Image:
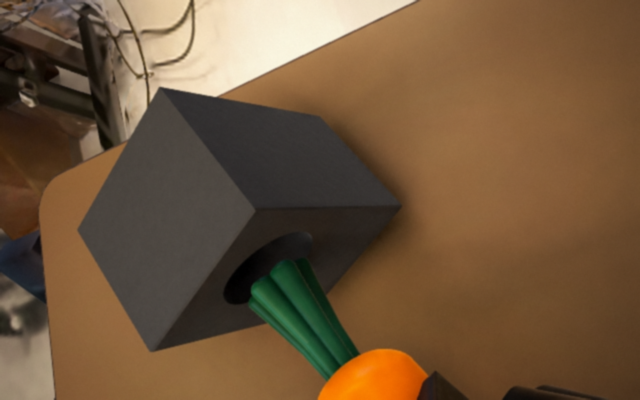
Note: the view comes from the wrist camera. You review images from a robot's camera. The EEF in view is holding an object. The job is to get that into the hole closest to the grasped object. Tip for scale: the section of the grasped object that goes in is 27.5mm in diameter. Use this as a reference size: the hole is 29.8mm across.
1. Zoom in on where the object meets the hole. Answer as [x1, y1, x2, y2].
[160, 170, 390, 400]
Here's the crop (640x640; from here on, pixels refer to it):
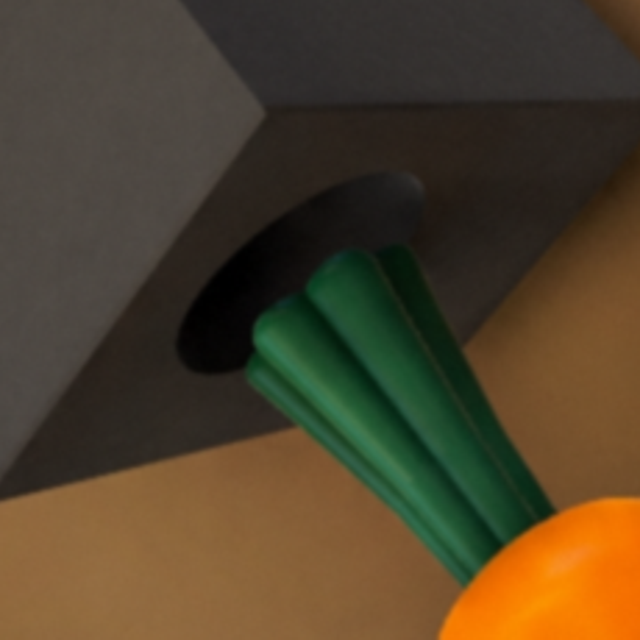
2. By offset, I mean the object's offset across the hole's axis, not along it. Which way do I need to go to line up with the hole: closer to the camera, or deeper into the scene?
Deeper into the scene.
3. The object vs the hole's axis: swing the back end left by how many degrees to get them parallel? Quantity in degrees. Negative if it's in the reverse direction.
1
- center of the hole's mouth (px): [304, 275]
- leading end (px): [319, 300]
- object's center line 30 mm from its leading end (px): [506, 542]
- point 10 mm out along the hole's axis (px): [360, 350]
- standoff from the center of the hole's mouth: 4.0 mm
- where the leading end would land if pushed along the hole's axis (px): [297, 271]
